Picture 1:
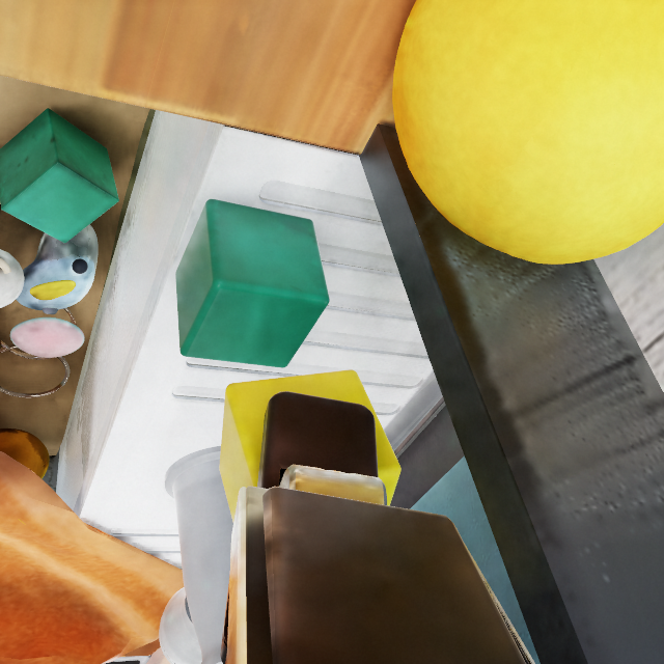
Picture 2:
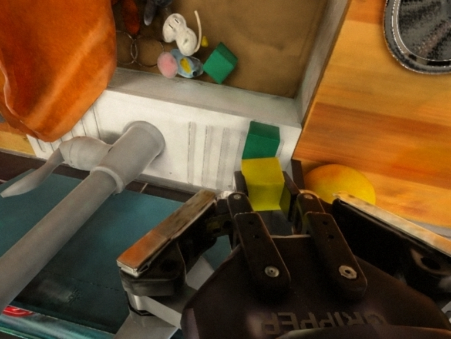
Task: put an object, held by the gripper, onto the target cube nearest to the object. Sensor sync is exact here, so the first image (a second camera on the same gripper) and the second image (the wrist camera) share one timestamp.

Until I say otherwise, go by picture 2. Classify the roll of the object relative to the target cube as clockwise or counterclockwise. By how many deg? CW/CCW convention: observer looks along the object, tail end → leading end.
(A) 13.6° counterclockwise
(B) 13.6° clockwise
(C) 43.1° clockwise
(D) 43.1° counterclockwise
A

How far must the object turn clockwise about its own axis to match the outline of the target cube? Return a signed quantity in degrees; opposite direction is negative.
13.6

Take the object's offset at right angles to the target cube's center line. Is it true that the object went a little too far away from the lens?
Yes

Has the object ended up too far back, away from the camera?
Yes

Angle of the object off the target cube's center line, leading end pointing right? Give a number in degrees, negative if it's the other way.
-10.2

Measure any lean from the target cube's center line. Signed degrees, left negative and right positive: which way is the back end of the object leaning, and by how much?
+10.2°

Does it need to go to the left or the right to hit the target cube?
left

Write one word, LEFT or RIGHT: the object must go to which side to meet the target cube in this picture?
LEFT

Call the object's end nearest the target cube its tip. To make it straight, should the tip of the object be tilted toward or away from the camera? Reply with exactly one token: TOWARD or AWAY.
AWAY

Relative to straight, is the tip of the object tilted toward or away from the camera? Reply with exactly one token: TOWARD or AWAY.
TOWARD

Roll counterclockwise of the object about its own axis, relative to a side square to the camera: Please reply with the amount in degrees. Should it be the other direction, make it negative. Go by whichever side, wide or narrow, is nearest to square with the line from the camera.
-8.5

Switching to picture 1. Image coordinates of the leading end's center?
[285, 418]

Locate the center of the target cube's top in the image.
[255, 331]

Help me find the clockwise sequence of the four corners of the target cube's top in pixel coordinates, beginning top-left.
[217, 283], [332, 301], [286, 371], [180, 359]

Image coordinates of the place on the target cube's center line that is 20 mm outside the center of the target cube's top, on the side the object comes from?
[265, 399]

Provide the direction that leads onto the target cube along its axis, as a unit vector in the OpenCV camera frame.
[-0.18, -0.79, 0.59]

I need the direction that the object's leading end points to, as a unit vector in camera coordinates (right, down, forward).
[-0.30, -0.67, 0.68]

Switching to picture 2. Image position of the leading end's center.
[259, 171]

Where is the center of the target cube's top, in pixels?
[260, 151]

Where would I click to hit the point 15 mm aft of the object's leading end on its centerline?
[261, 184]

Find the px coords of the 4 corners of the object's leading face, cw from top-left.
[240, 158], [278, 156], [275, 183], [242, 185]

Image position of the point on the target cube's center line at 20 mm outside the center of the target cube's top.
[258, 164]

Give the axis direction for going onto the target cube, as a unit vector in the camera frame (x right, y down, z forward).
[0.18, -0.59, 0.79]

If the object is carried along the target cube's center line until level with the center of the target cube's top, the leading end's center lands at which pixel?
[260, 154]

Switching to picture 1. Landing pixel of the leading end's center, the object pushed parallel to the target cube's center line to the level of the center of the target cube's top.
[270, 329]

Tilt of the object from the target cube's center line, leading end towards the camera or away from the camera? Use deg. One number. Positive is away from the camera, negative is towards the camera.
8.6

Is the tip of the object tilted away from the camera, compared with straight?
Yes
